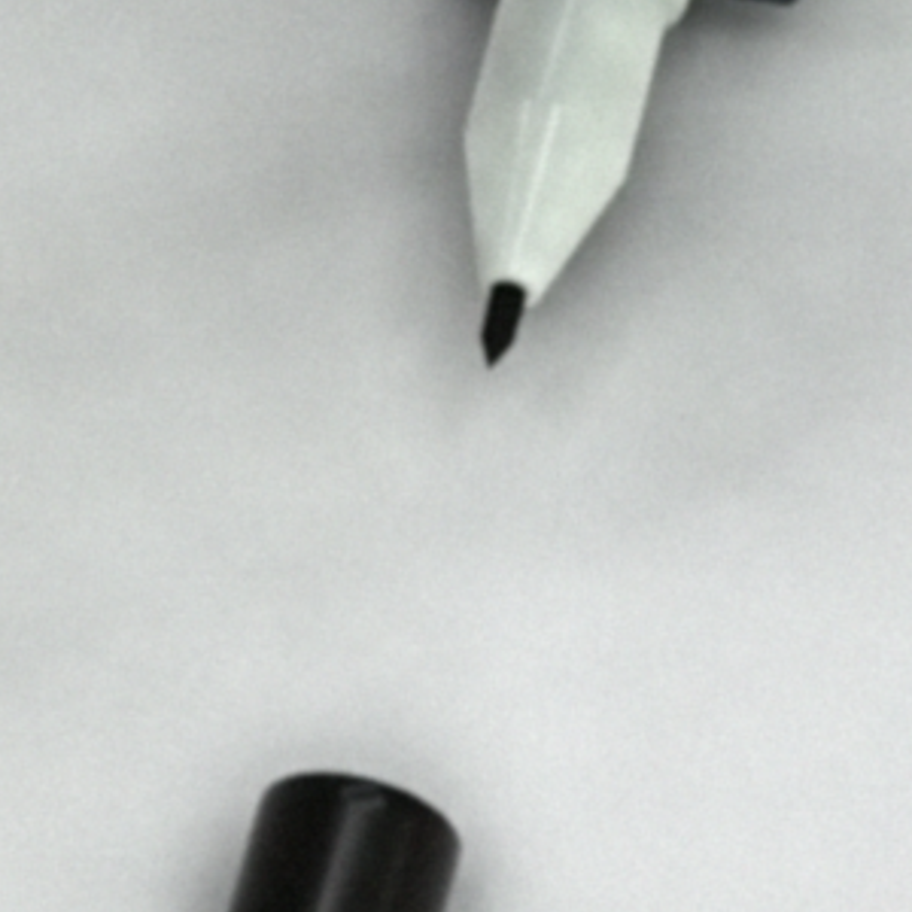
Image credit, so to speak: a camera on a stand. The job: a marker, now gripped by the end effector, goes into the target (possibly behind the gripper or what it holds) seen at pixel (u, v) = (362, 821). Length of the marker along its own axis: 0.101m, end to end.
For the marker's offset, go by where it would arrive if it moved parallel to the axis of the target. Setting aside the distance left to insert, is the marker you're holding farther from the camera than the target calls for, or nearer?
Nearer
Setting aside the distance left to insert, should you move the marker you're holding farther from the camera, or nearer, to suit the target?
Farther
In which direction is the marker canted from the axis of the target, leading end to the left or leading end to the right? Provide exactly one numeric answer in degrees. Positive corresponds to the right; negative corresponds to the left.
0.8
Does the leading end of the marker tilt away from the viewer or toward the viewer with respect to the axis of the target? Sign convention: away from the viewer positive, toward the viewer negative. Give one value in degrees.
0.5
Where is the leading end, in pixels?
(488, 371)
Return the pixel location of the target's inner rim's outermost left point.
(274, 797)
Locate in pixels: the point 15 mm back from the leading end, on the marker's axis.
(549, 137)
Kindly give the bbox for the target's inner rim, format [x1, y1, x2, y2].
[273, 776, 450, 865]
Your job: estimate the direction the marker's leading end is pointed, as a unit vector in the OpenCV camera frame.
[-0.21, 0.87, -0.45]
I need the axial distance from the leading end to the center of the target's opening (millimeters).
25.2
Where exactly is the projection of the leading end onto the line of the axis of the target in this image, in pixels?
(481, 392)
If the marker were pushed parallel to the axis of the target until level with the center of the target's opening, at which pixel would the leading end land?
(367, 804)
